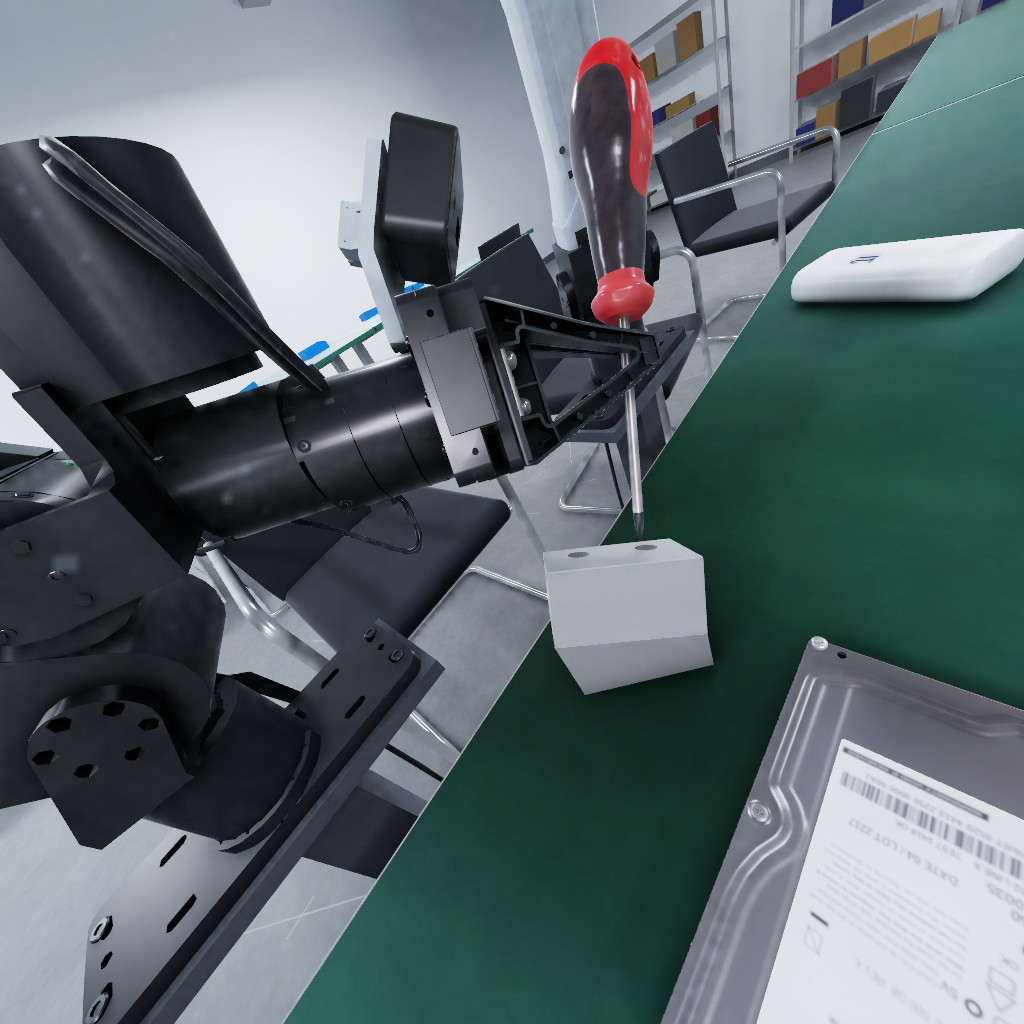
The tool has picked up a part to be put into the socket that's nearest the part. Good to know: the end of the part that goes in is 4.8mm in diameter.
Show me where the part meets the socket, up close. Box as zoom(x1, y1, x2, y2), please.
zoom(590, 470, 690, 570)
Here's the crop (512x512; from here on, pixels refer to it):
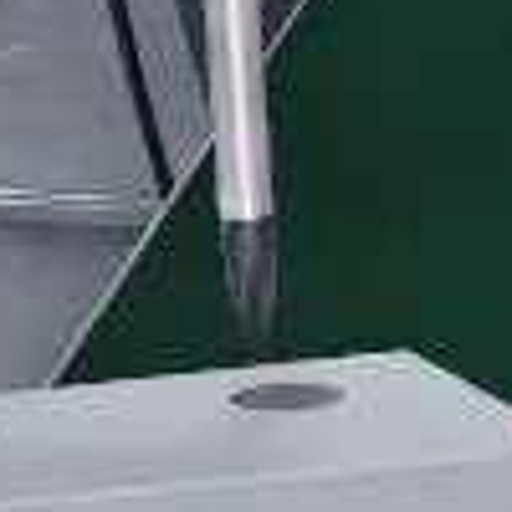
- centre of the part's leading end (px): [257, 360]
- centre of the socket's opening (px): [286, 396]
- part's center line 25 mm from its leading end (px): [240, 98]
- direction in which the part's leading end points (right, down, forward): [0.10, 0.99, 0.12]
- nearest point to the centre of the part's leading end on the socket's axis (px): [283, 352]
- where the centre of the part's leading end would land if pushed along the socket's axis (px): [260, 405]
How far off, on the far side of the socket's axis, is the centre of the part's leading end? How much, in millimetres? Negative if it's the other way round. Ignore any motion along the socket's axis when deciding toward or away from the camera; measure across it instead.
-3.0
